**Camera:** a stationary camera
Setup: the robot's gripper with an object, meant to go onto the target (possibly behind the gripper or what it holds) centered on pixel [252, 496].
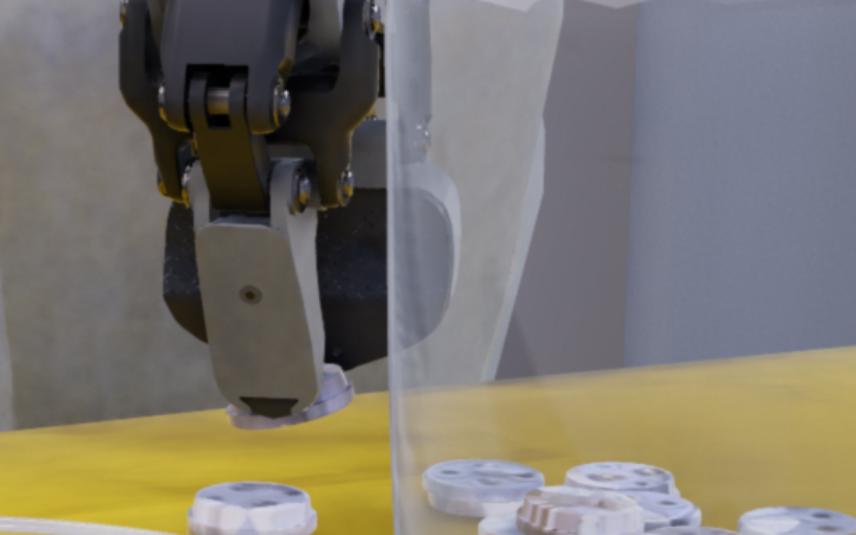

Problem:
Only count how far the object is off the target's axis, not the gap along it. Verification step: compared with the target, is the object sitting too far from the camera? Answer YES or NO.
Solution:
YES
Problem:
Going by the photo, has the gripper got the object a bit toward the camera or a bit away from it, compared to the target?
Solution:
A bit away from the camera, 6 mm.
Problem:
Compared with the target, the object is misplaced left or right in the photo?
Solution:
Right
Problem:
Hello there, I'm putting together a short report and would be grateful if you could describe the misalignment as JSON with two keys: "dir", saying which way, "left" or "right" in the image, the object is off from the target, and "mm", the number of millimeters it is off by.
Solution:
{"dir": "right", "mm": 8}
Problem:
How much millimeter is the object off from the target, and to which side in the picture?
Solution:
8 mm to the right
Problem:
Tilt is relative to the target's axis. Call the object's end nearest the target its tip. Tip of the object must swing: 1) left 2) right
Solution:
1
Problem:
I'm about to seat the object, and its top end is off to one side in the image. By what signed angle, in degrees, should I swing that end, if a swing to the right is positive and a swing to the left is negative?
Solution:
13°
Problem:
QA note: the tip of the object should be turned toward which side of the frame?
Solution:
Left
